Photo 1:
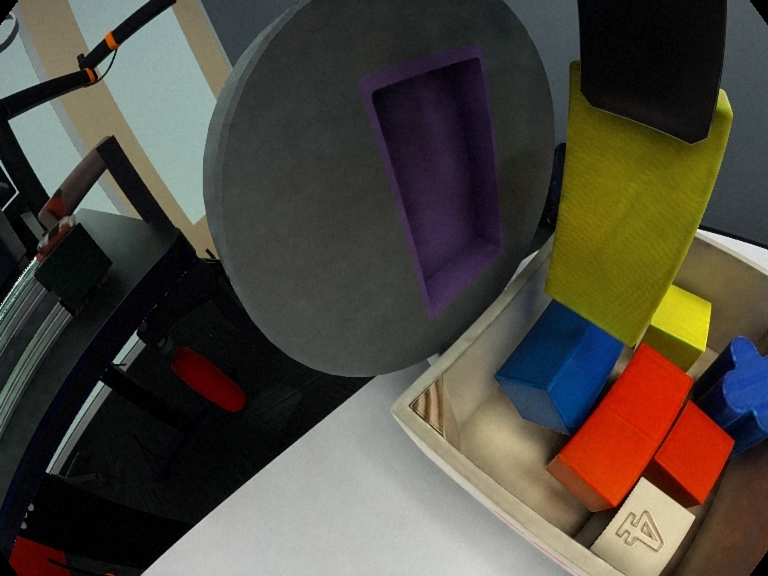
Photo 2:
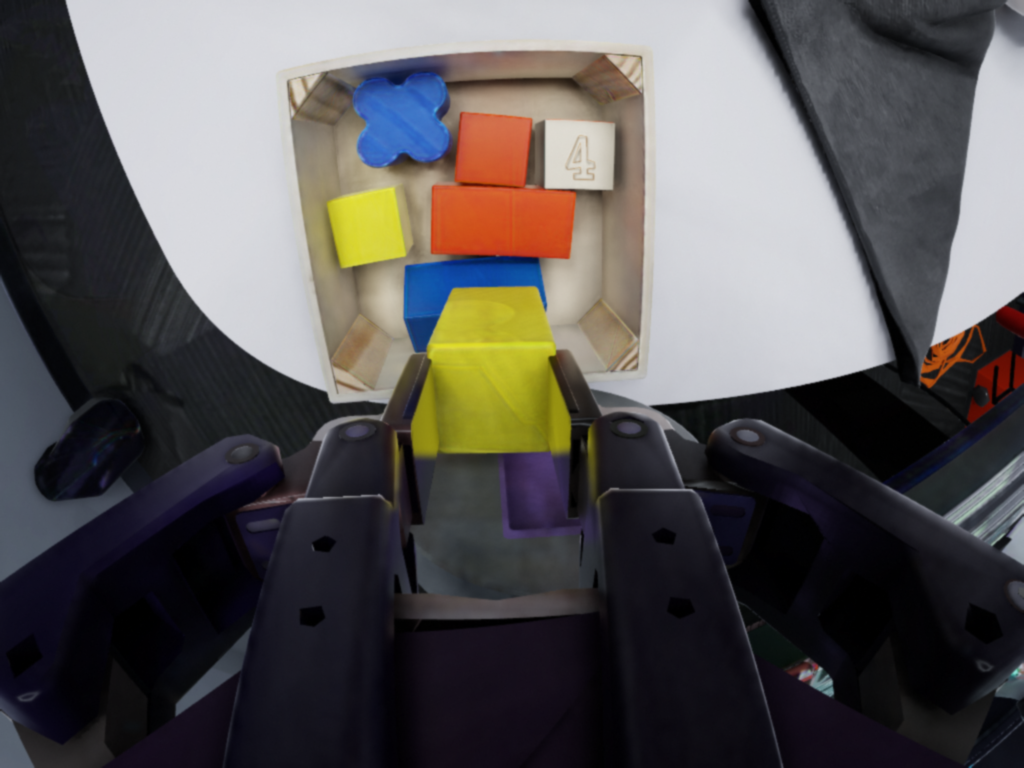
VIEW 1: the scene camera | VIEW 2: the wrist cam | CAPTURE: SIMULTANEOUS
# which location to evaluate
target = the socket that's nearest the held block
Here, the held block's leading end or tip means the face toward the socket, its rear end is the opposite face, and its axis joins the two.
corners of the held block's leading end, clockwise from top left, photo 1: [566, 58], [611, 54], [584, 241], [540, 293]

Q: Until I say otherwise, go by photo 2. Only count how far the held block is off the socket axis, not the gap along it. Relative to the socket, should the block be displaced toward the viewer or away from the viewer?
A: Away from the viewer

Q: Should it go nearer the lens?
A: No
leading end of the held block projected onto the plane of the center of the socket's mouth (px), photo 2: [497, 470]

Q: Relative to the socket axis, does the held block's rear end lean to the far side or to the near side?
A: far side
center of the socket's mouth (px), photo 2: [553, 461]
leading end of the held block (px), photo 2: [495, 402]
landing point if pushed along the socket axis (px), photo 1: [498, 152]
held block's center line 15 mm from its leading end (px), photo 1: [639, 201]
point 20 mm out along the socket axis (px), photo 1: [524, 216]
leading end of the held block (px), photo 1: [583, 176]
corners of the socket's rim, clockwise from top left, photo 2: [499, 415], [584, 412], [624, 522], [509, 530]
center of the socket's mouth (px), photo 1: [456, 191]
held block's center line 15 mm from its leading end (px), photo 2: [494, 355]

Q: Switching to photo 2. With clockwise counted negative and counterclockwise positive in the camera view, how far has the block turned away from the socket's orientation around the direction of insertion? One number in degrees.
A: -3°

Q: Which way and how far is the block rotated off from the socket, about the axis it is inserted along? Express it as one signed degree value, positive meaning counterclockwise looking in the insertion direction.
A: -3°

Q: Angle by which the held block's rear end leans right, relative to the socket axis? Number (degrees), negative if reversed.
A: 0
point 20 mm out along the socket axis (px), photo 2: [556, 411]

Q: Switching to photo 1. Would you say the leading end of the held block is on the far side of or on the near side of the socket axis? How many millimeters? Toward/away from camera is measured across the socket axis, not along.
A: 14.0 mm to the far side
